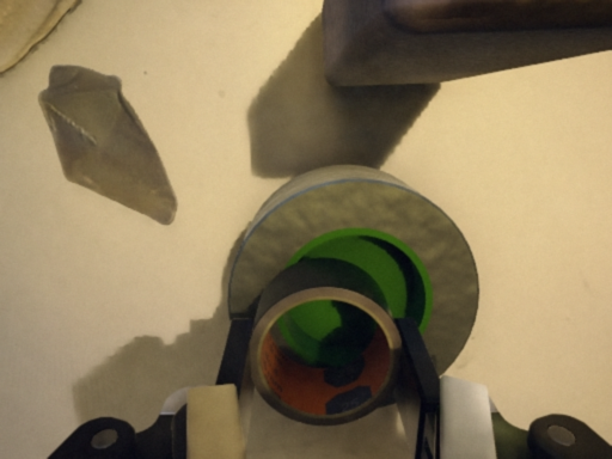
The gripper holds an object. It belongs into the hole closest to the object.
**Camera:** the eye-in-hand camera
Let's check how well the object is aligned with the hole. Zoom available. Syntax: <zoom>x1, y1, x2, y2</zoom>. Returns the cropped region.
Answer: <zoom>140, 109, 490, 459</zoom>
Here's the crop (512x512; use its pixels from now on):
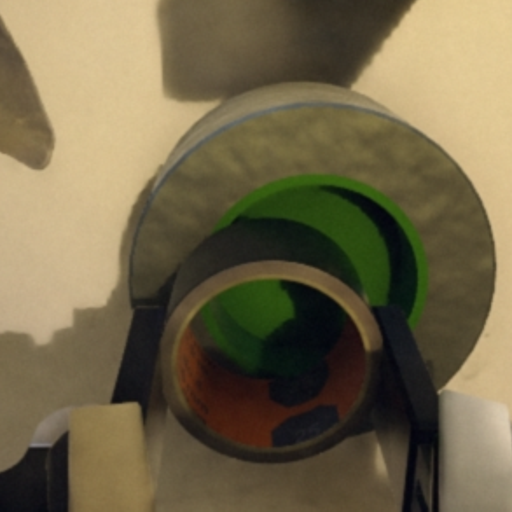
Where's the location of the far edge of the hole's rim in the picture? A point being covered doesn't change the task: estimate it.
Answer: [328, 377]
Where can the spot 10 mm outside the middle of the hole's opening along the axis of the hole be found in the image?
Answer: [317, 304]
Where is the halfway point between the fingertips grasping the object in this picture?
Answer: [267, 338]
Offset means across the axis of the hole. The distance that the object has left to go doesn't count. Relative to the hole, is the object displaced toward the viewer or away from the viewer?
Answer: Away from the viewer
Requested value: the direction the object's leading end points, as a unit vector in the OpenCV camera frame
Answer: [0.00, -0.26, 0.96]
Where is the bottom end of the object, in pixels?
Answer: [267, 308]
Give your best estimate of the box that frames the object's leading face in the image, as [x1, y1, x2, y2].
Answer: [171, 217, 363, 393]
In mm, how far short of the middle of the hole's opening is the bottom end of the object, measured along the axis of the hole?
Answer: 3.1 mm
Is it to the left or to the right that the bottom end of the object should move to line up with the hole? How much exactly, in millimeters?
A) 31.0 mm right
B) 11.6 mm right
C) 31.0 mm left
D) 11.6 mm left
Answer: B
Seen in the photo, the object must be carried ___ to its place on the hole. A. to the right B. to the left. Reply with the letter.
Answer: A
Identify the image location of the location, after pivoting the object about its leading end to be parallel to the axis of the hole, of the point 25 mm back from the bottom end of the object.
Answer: [273, 365]
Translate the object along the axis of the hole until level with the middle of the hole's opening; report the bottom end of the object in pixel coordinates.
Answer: [266, 302]
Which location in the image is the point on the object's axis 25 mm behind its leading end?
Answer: [271, 366]
